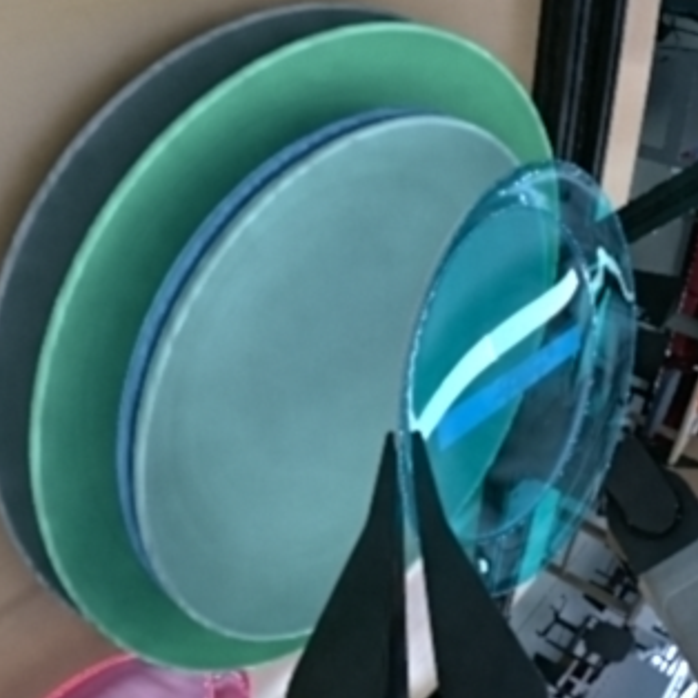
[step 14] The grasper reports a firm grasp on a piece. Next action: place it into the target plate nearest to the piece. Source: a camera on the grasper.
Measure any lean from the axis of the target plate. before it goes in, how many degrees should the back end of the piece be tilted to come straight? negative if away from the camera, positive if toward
-10.5°
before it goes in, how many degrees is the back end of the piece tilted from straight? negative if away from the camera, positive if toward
+10.5°
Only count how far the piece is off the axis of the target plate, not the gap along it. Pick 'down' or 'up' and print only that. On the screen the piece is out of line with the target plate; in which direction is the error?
up
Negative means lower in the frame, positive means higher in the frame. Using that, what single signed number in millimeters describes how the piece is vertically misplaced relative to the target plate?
+29.1 mm
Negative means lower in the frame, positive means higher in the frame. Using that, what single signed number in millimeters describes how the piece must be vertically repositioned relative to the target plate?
-29.1 mm
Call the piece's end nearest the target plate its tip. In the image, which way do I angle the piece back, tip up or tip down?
Tip up
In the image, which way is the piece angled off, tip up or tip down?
Tip down
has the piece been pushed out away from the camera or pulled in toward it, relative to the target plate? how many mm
pushed out away from the camera, 24.9 mm
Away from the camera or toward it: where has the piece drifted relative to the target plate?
Away from it
